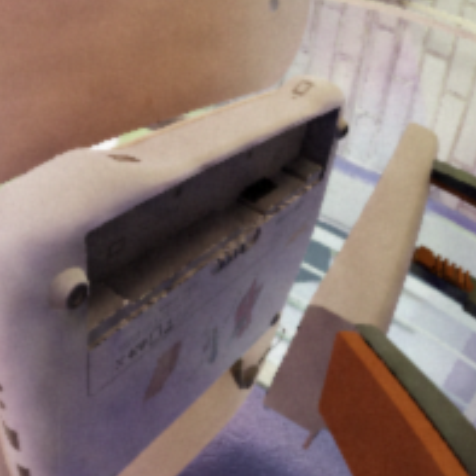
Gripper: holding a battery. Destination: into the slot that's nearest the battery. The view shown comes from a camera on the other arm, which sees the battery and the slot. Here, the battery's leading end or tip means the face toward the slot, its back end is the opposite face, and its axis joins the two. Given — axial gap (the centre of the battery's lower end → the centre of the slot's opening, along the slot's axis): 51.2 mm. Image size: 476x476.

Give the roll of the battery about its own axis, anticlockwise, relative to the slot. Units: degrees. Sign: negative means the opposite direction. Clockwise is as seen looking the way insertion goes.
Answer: -1
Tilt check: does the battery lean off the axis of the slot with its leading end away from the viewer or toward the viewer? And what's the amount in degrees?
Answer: Toward, 8°
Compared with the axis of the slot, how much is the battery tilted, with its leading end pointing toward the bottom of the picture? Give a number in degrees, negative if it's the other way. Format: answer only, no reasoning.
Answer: 0
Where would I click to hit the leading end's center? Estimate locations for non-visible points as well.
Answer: (366, 213)
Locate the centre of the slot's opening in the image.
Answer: (248, 193)
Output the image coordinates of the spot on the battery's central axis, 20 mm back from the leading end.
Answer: (408, 236)
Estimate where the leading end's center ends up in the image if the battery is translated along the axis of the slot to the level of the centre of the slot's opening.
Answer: (261, 165)
